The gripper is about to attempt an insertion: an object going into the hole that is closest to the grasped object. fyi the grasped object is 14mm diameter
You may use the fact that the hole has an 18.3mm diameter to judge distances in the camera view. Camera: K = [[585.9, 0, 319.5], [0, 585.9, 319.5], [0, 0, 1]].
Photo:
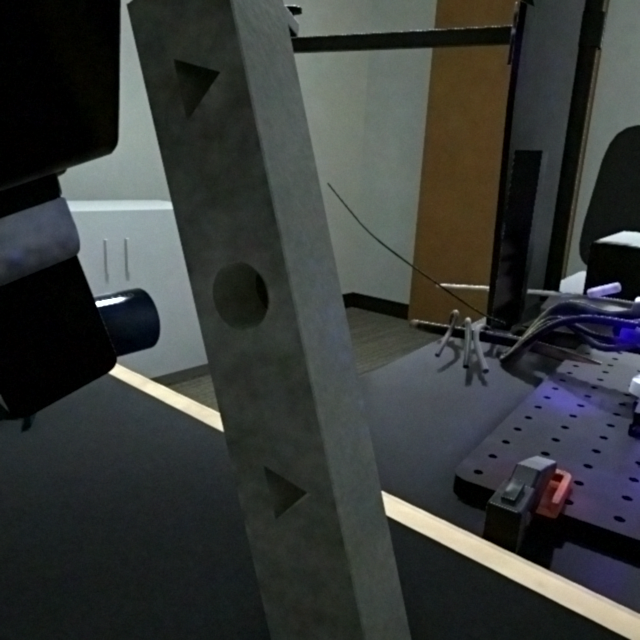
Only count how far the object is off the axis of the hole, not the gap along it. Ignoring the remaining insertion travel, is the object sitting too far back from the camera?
Yes.
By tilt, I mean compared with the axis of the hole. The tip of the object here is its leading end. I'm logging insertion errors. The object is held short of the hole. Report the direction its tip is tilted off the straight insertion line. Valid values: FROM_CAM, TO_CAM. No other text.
TO_CAM
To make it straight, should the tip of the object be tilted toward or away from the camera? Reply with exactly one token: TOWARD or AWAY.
AWAY
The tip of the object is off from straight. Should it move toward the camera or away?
away
